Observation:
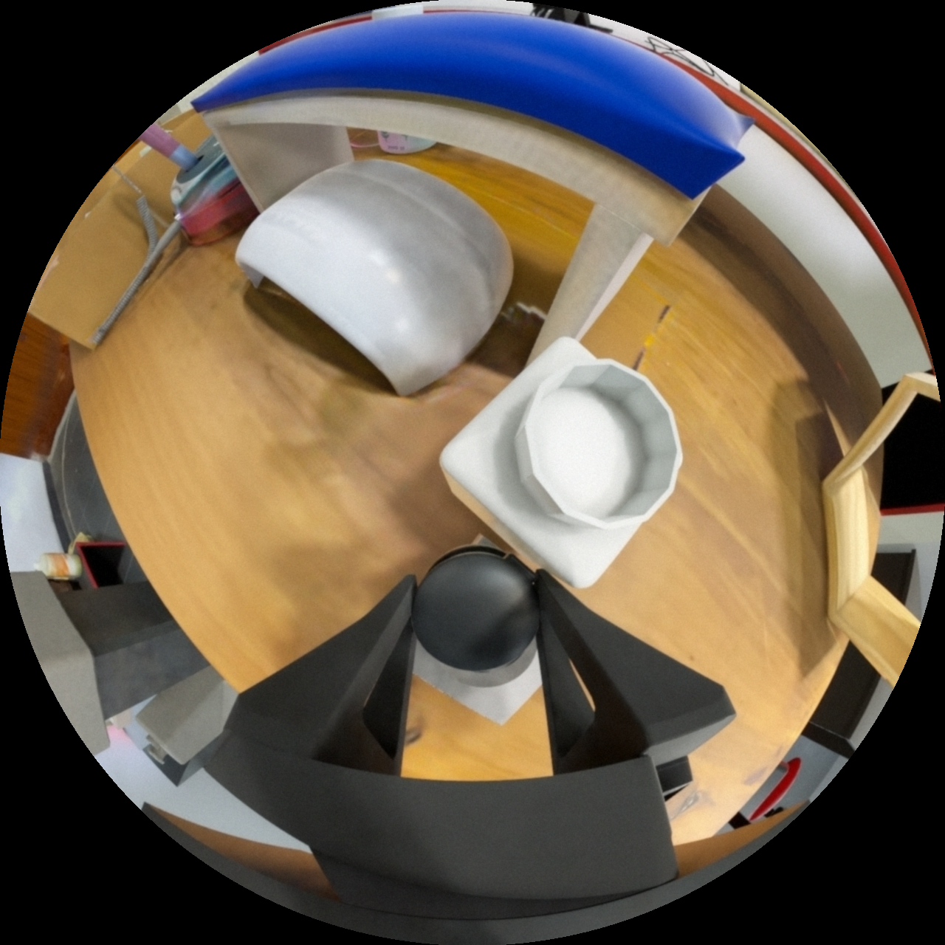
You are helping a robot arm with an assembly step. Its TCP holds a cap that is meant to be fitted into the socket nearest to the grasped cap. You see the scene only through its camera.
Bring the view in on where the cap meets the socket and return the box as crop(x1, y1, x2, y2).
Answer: crop(310, 460, 640, 790)
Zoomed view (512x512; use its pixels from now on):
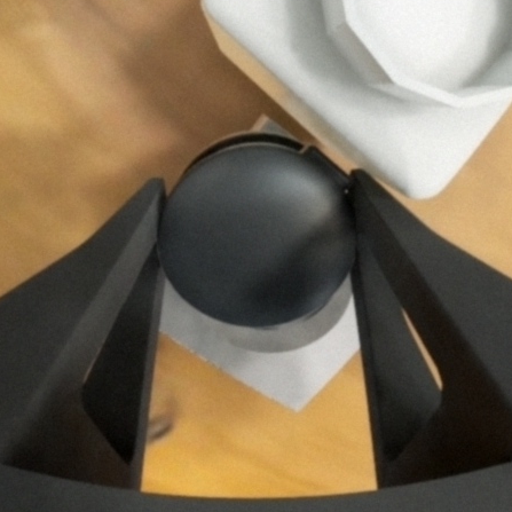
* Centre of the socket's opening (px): (274, 288)
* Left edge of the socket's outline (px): (195, 302)
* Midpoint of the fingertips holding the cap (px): (256, 195)
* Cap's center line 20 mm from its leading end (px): (261, 228)
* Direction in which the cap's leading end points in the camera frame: [-0.04, 0.14, 0.99]
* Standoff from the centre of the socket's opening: 3.6 mm
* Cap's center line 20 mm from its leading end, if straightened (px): (261, 228)
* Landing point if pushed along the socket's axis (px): (256, 205)
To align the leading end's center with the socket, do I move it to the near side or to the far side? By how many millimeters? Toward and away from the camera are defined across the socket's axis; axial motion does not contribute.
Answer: 25.7 mm to the far side
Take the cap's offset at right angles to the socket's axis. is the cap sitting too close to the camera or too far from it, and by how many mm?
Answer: too close to the camera, 25.7 mm
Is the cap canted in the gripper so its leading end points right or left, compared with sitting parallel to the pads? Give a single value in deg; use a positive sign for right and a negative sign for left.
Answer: -2.4
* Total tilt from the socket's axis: 0.3 degrees
